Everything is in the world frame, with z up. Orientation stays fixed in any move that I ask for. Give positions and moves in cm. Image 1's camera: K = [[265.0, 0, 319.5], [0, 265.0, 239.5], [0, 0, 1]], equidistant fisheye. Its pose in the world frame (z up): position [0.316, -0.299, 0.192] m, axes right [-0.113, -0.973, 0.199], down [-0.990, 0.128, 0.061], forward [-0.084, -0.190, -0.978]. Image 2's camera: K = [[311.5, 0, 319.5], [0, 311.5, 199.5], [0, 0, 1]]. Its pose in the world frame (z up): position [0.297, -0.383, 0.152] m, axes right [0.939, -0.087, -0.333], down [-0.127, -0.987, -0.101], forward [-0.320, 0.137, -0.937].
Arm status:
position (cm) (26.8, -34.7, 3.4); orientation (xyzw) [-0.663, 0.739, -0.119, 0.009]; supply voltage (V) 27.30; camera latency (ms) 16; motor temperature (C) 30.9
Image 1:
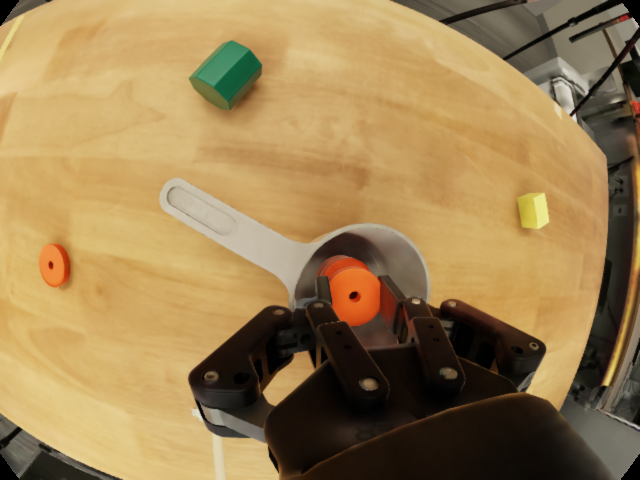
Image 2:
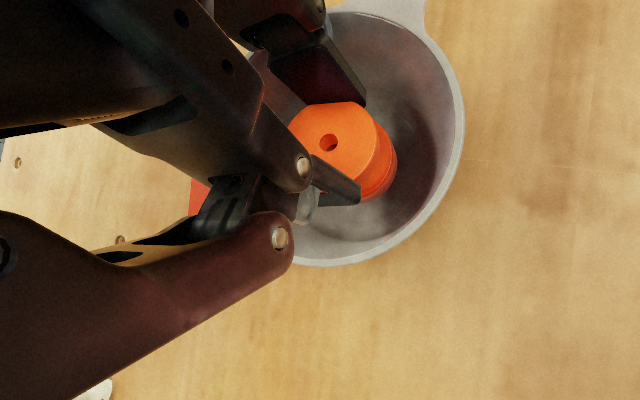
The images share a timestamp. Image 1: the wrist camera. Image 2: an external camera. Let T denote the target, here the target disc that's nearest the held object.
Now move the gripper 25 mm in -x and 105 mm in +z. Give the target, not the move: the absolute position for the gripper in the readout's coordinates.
(24.3, -34.7, 13.9)

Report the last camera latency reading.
16 ms
